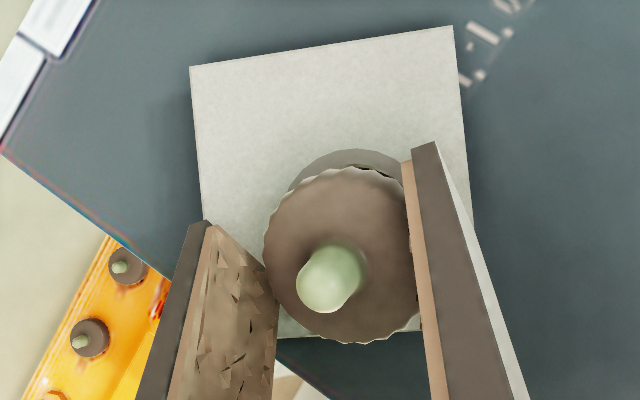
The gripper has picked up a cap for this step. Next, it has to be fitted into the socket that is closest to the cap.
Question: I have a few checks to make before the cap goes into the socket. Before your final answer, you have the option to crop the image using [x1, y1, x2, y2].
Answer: [210, 90, 520, 400]
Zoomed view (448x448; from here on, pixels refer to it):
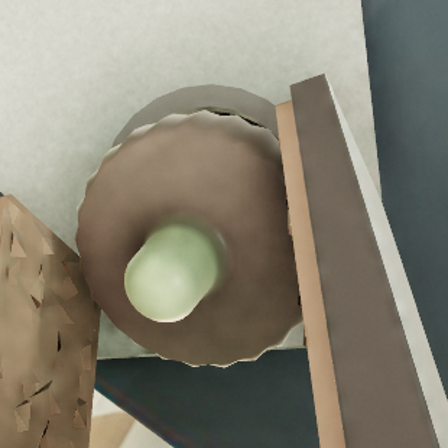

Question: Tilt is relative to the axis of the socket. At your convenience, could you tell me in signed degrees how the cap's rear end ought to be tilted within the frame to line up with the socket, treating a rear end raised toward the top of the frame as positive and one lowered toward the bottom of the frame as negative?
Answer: +11°

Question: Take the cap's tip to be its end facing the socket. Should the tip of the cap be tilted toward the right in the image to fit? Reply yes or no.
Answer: no

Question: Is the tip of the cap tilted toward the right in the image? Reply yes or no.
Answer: yes

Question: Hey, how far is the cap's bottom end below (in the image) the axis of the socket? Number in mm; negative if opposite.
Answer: 3

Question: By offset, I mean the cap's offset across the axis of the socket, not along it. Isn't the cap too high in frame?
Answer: No
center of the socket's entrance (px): (208, 195)
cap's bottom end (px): (207, 230)
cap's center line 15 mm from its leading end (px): (178, 265)
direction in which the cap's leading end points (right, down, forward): [0.31, -0.20, 0.93]
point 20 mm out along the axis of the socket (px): (198, 201)
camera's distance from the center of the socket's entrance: 13.8 cm

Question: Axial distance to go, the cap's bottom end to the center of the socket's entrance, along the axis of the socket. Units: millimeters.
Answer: Can't tell exactly from nearly end-on: probably 32 to 47 mm. A side view would help.
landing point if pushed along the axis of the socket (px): (224, 210)
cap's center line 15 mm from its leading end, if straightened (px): (196, 242)
